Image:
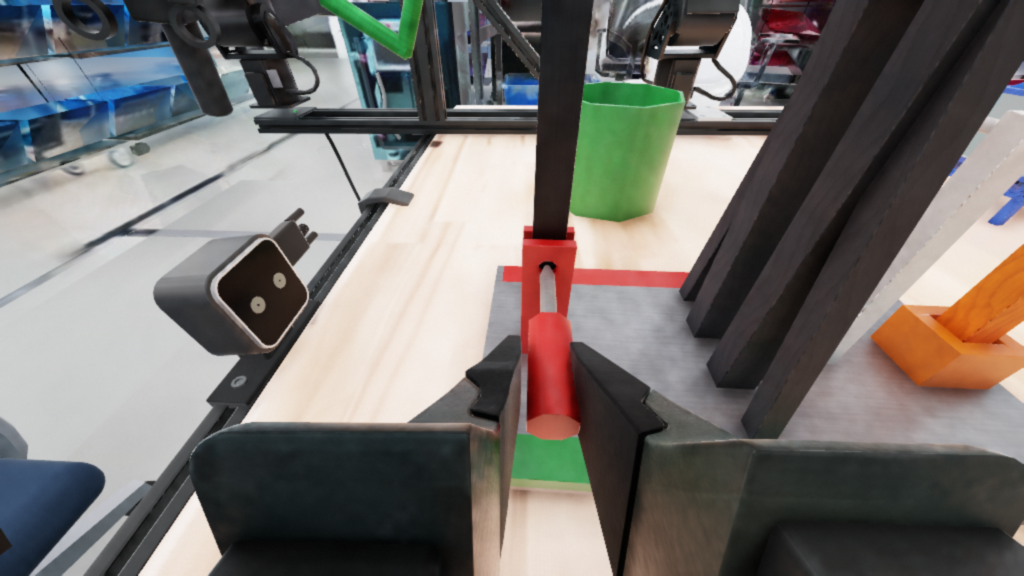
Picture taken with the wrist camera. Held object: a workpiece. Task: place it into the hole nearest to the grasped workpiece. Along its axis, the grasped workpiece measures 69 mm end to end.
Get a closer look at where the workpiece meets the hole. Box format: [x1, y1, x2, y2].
[490, 230, 590, 330]
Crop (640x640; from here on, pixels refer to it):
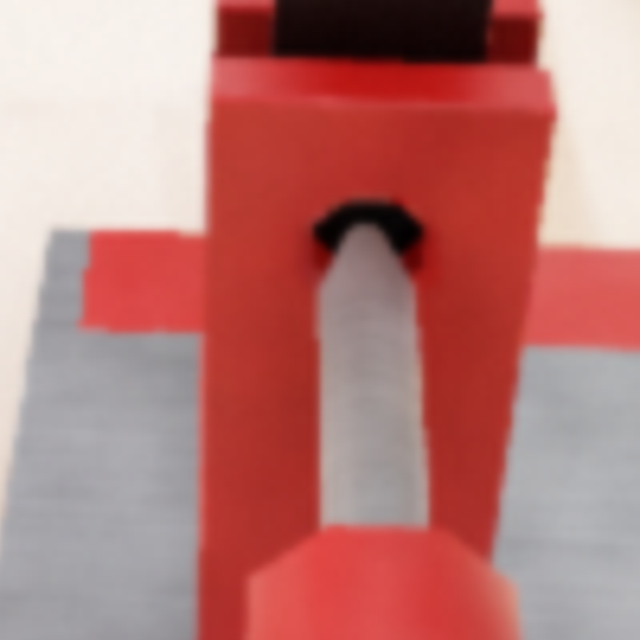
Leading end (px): [364, 237]
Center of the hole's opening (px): [369, 254]
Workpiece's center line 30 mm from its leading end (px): [377, 574]
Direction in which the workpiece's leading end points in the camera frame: [0.05, -0.66, 0.75]
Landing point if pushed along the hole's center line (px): [364, 223]

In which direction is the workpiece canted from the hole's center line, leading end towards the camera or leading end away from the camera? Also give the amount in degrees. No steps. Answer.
Towards, 0.9 deg

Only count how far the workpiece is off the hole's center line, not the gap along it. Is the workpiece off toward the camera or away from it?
toward

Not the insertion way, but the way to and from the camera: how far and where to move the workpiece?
2.6 mm farther from the camera
